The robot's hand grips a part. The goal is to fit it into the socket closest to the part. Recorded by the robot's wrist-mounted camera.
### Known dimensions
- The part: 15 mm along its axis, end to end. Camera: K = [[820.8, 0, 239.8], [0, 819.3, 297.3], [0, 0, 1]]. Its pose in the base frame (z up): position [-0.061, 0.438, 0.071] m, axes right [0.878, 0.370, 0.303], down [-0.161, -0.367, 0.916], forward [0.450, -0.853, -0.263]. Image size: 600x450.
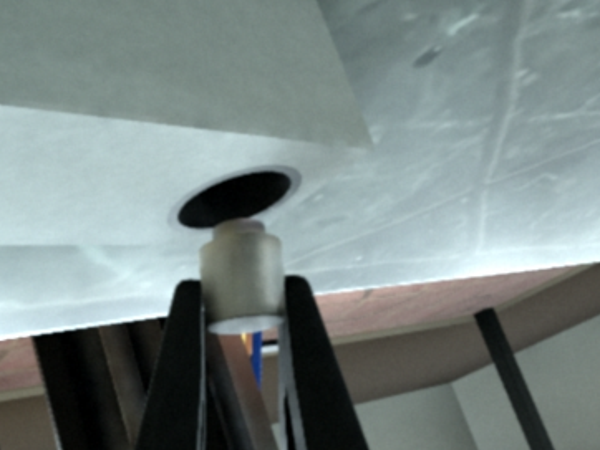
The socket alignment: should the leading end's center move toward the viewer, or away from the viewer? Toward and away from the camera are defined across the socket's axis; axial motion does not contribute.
toward
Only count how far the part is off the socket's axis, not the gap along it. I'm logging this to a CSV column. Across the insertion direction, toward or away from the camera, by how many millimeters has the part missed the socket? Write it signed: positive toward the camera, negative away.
-6
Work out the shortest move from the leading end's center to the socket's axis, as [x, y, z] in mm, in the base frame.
[-2.5, 5.9, 0.0]
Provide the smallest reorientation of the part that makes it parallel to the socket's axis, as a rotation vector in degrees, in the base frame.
[-5, 10, 0]
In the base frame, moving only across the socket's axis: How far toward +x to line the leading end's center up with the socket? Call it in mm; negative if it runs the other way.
-3
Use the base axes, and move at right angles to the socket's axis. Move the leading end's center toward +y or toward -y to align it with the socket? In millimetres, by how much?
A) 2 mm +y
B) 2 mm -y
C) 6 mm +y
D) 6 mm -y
C
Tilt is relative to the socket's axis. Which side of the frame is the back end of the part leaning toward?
Left
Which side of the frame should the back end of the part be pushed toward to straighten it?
Right
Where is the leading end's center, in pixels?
(237, 227)
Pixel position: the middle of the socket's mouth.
(234, 201)
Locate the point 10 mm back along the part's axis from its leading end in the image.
(245, 293)
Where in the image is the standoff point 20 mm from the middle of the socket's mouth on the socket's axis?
(280, 336)
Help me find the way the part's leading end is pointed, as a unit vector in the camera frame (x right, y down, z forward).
[-0.11, -0.96, 0.26]
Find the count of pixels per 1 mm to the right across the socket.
7.3
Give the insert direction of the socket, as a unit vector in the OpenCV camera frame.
[-0.30, -0.92, 0.26]
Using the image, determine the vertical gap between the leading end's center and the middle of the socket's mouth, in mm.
1
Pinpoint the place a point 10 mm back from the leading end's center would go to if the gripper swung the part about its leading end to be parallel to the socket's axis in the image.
(259, 290)
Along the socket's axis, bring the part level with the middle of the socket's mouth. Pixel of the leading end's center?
(234, 218)
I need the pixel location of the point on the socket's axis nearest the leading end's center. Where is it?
(237, 210)
